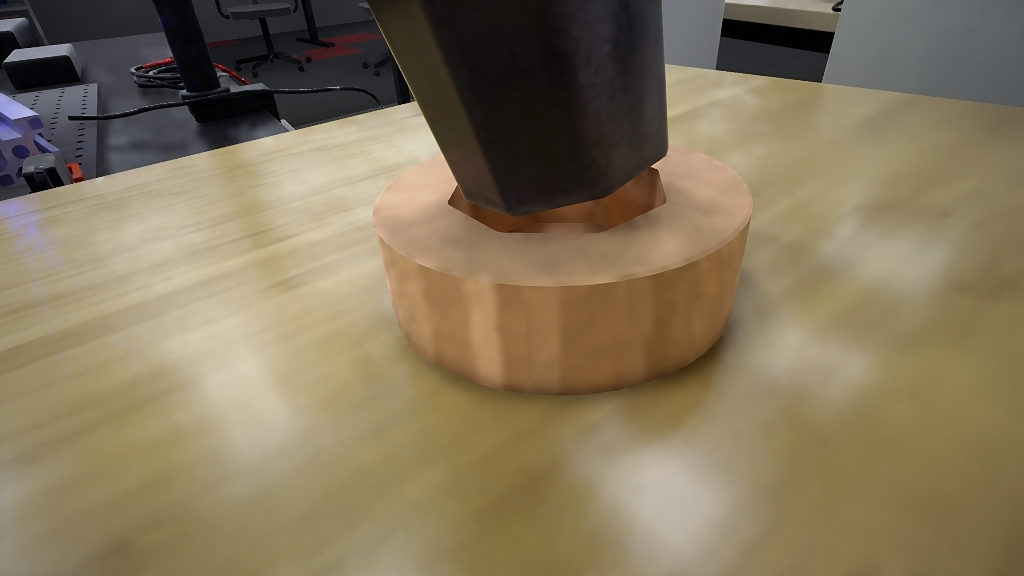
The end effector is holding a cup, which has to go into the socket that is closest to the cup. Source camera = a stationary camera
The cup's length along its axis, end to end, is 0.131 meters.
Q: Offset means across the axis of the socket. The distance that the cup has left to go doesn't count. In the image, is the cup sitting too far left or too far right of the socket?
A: Right

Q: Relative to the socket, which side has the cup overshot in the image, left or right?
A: Right

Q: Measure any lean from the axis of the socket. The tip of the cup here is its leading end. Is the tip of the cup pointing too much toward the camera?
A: No

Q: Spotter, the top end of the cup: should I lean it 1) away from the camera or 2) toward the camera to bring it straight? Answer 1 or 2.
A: 1

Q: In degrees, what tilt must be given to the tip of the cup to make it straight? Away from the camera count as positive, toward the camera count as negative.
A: -2.9°

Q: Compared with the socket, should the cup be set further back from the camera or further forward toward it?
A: Further back

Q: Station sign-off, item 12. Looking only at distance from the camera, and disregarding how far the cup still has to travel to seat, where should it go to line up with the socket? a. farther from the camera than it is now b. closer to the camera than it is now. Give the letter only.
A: a

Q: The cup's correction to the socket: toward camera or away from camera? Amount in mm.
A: Away from camera, 4.8 mm.

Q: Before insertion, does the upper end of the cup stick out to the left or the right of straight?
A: left
